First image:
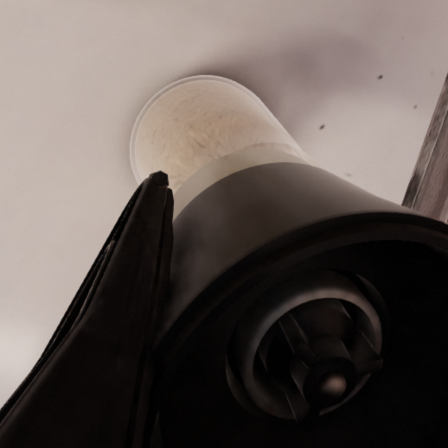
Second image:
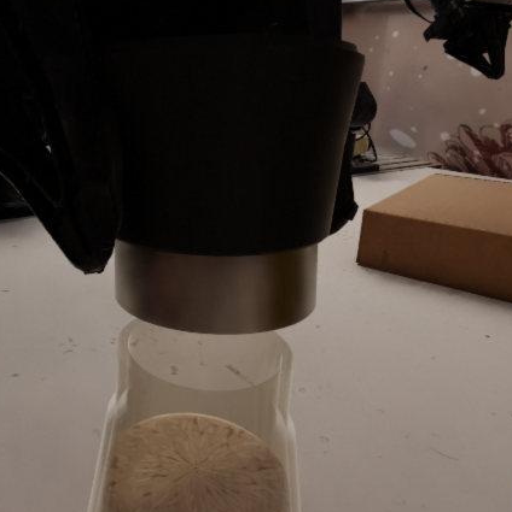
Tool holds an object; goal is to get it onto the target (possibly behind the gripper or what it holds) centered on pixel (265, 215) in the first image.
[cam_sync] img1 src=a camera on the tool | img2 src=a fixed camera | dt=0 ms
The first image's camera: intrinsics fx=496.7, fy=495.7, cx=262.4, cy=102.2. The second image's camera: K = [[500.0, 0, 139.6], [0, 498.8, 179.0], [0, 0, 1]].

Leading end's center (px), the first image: [252, 239]
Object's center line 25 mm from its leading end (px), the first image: [284, 298]
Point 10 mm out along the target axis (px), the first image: [277, 229]
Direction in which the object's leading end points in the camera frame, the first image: [-0.28, -0.21, 0.94]
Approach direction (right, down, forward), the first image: [-0.31, -0.13, 0.94]
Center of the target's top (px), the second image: [203, 345]
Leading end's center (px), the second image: [212, 293]
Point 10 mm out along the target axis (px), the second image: [206, 304]
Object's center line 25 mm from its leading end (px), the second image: [213, 190]
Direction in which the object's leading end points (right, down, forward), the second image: [0.01, 0.99, 0.12]
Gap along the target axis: 9.9 mm
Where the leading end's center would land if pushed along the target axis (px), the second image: [210, 331]
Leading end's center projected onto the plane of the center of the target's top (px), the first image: [241, 224]
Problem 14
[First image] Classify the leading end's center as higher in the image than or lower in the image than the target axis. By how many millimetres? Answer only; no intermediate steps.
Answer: 1.8 mm lower
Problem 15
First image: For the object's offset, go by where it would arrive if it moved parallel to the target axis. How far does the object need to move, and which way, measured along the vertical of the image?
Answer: 1.8 mm toward the top
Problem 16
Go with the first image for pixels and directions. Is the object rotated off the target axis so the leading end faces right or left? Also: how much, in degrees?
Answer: 2° right
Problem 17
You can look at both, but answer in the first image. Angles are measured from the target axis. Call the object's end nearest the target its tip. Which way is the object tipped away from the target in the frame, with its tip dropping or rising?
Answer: rising
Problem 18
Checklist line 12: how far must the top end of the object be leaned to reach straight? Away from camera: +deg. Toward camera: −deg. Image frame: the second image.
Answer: -4°
